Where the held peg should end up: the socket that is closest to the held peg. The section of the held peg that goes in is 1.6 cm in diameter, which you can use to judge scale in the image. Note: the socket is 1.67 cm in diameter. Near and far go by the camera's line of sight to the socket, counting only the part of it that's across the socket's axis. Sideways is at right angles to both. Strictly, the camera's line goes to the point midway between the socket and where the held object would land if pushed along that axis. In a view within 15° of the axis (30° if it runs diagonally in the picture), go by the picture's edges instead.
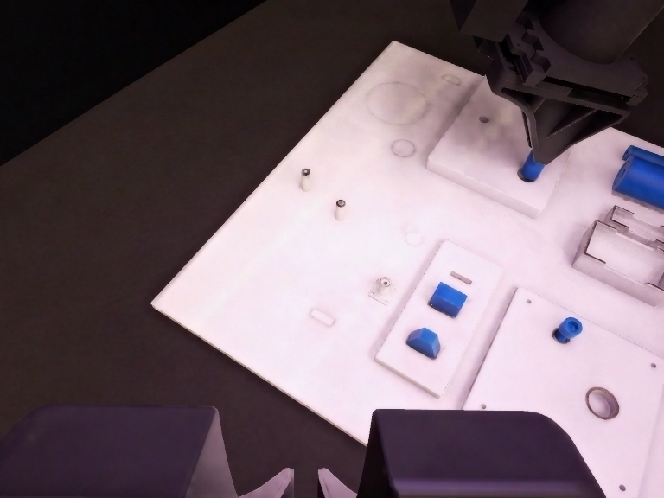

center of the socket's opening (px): [527, 174]
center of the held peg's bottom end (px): [529, 172]
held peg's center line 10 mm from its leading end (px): [534, 164]
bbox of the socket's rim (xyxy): [517, 167, 537, 182]
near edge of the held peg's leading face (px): [526, 178]
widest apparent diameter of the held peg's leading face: 19 px
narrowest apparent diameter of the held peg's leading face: 13 px
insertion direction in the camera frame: [-0.04, 0.54, 0.84]
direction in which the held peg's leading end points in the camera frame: [-0.04, 0.54, 0.84]
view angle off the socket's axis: 47°
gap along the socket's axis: 1.8 mm
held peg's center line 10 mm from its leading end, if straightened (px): [534, 165]
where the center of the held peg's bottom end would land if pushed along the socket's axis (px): [528, 174]
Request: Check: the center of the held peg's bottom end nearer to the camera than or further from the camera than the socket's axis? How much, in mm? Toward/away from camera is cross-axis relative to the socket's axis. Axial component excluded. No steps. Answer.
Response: further, 1.3 mm
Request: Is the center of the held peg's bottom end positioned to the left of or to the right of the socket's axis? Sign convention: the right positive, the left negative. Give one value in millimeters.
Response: 1.1
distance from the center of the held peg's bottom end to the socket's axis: 1.7 mm
